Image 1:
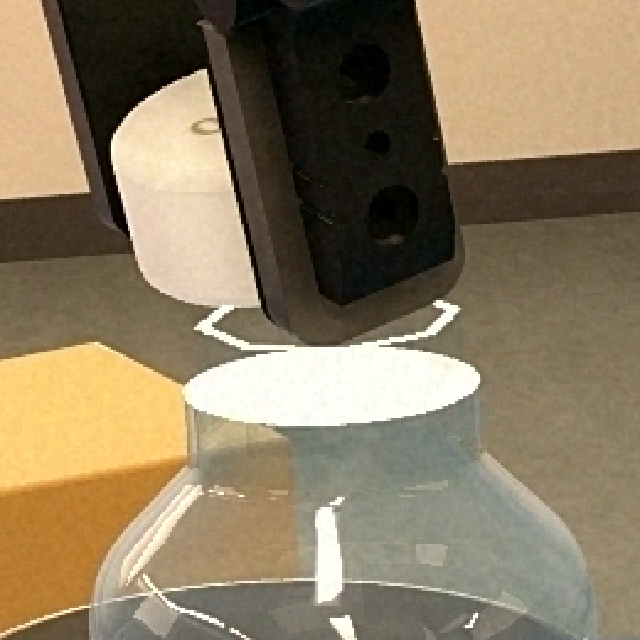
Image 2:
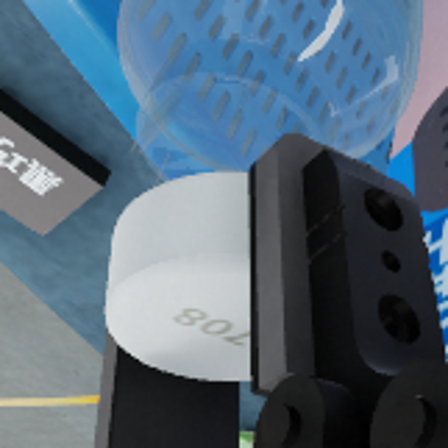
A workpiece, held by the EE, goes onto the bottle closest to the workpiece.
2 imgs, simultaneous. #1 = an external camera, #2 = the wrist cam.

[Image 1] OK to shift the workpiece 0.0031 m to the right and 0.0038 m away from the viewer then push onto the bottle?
No. Swing the workpiece's tail end 9.3° to the right and 11.4° away from the viewer, pivoting on its leading end. Then make that move, and push it straight on.
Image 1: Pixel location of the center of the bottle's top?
(327, 317)
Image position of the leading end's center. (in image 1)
(296, 238)
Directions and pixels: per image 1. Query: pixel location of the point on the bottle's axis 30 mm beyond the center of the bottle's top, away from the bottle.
(314, 57)
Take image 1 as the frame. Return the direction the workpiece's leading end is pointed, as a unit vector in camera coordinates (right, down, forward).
[0.22, 0.87, 0.45]
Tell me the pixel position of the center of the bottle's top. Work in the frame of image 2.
(217, 183)
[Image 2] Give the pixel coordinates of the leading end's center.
(230, 240)
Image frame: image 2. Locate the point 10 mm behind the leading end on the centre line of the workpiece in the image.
(229, 294)
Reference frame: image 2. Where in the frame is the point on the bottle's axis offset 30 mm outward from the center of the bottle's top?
(162, 334)
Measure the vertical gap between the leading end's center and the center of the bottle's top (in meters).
0.0102 m
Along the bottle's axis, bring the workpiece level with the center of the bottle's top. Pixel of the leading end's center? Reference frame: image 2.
(245, 192)
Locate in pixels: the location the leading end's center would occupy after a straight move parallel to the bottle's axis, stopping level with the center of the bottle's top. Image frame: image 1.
(301, 326)
